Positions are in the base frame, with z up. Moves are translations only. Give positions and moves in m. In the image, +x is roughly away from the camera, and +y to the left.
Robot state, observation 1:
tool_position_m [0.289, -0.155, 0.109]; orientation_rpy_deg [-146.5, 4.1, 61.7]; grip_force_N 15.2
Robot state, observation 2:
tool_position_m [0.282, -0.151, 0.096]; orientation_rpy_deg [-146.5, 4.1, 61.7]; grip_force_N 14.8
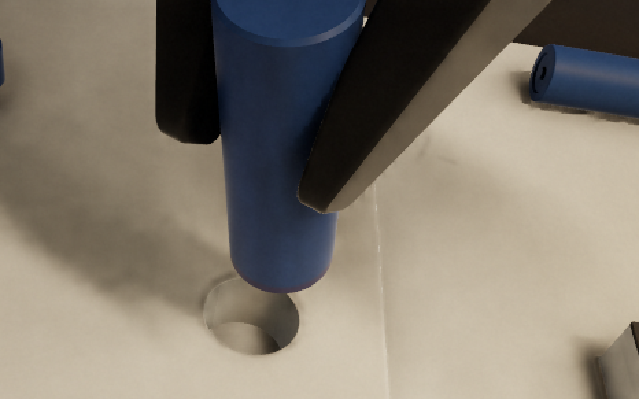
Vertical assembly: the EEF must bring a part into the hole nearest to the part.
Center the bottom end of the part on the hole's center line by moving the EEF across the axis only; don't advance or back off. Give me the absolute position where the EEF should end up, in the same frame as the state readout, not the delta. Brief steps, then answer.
Now at [0.282, -0.151, 0.096]
Move by [0.002, 0.002, 0.000]
x: 0.282 + 0.002 = 0.284
y: -0.151 + 0.002 = -0.149
z: 0.096 + 0.000 = 0.096
So: [0.284, -0.149, 0.096]
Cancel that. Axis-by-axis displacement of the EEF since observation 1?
[-0.007, 0.004, -0.013]
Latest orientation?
[-146.5, 4.1, 61.7]
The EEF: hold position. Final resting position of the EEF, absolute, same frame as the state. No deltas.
[0.282, -0.151, 0.096]
